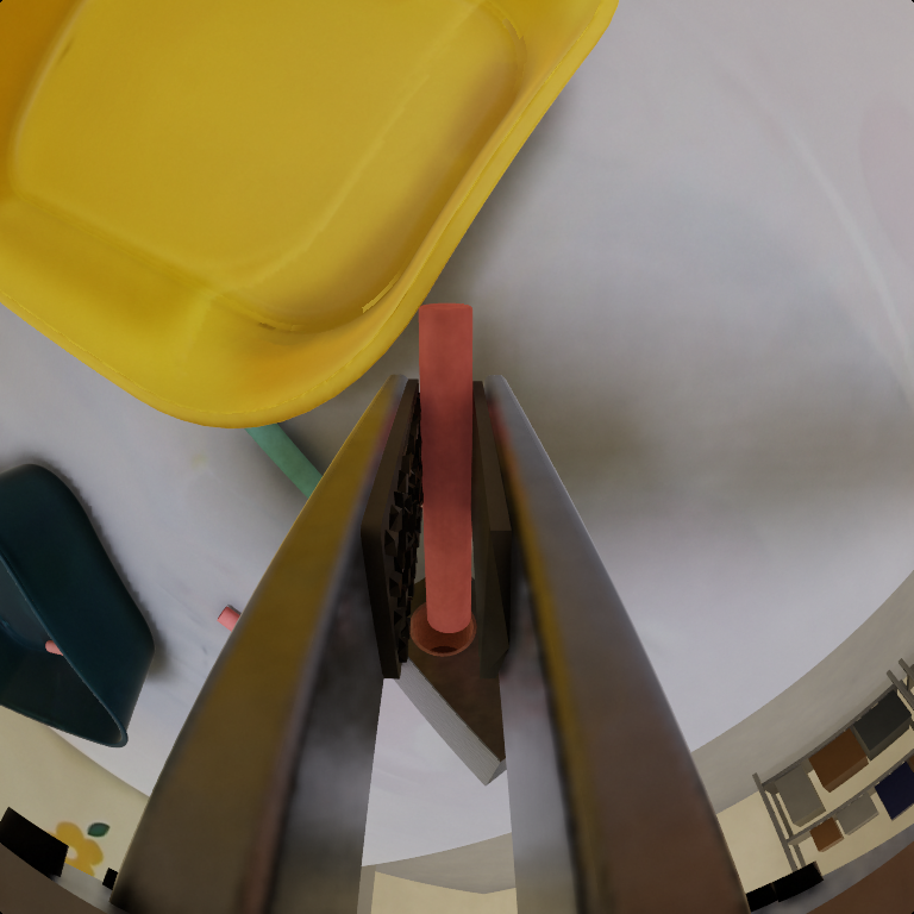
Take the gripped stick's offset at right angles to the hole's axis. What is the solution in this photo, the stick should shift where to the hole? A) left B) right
A

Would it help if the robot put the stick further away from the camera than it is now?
No

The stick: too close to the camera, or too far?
Too far

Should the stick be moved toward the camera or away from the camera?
toward the camera

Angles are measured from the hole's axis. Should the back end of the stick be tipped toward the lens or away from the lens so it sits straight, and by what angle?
Toward the lens, 14°

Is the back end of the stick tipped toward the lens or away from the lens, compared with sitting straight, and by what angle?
Away from the lens, 14°

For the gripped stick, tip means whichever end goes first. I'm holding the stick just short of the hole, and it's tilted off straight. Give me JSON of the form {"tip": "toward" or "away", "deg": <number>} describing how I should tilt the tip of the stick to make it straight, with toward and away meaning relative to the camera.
{"tip": "away", "deg": 14}
